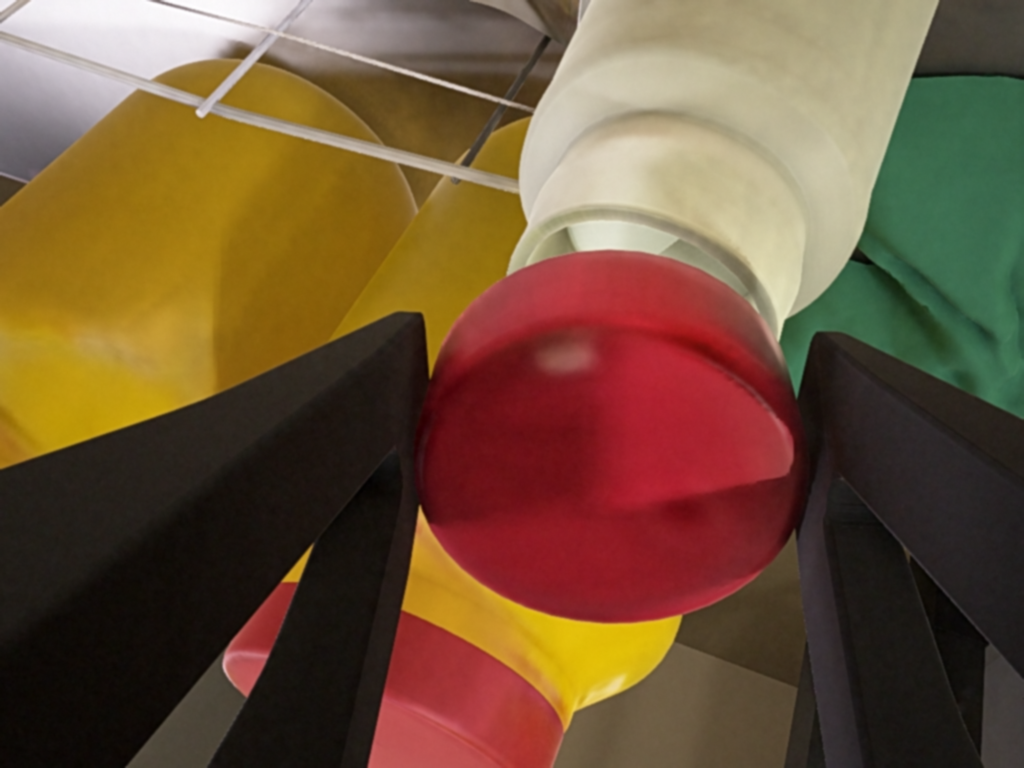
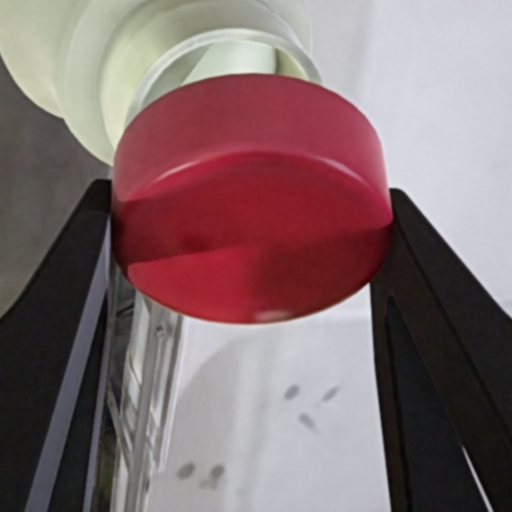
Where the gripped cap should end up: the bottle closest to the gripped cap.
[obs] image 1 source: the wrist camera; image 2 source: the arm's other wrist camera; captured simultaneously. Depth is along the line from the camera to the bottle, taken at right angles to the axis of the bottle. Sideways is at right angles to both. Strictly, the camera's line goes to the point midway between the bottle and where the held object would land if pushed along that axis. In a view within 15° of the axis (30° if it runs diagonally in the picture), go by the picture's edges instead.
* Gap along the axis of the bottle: 13.5 mm
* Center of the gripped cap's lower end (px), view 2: x=248, y=170
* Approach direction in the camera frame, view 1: [0.36, -0.73, 0.58]
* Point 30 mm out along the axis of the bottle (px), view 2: x=295, y=237
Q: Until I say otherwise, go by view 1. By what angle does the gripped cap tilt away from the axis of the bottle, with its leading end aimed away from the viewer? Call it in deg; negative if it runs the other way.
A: 20
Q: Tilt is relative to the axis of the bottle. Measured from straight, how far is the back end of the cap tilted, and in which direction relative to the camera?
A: 20°, toward the camera
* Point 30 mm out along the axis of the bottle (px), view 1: x=548, y=535
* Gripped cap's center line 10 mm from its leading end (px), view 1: x=606, y=470
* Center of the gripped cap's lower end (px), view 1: x=606, y=411
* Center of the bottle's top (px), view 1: x=633, y=322
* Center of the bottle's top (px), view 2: x=226, y=126
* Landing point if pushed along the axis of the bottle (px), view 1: x=640, y=325
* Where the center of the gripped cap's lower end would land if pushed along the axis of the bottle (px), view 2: x=221, y=125
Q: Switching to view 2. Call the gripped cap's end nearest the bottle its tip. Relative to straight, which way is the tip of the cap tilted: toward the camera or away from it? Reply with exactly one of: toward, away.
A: toward
